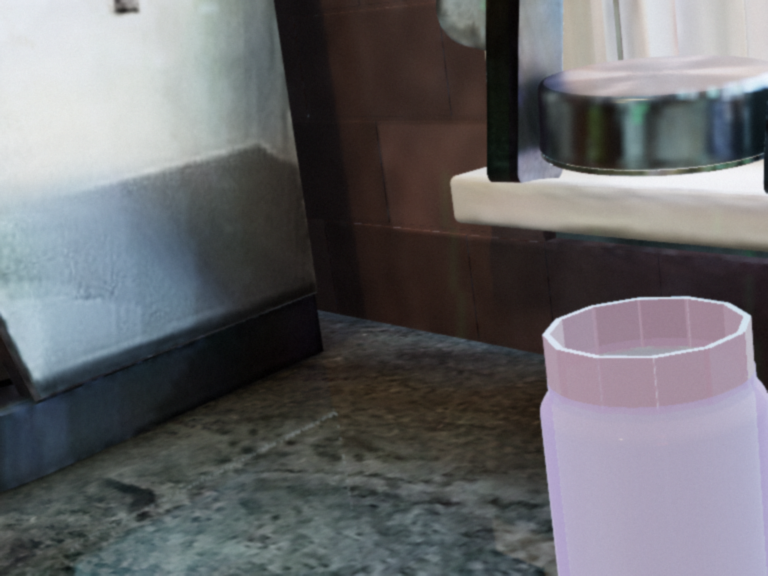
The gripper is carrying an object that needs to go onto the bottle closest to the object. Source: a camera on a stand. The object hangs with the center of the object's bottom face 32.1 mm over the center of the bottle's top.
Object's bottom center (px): (660, 147)
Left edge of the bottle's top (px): (543, 332)
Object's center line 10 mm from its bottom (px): (658, 95)
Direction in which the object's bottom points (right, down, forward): [0.10, 0.94, 0.32]
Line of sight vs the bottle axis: 72.7°
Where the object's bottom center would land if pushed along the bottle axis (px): (673, 311)

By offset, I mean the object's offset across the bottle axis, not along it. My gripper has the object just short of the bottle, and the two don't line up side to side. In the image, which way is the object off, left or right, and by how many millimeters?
Right, 5 mm

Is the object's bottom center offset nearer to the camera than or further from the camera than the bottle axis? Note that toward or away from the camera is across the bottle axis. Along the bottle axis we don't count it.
Further

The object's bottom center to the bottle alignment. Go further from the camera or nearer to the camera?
Nearer

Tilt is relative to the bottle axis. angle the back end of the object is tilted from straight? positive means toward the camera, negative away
+3.6°

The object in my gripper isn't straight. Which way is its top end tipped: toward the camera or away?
Toward the camera.

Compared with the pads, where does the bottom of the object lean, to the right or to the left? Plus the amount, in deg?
Left, 0.8°

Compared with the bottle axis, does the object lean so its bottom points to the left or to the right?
Left

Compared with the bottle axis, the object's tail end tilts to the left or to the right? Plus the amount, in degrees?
Right, 3.1°
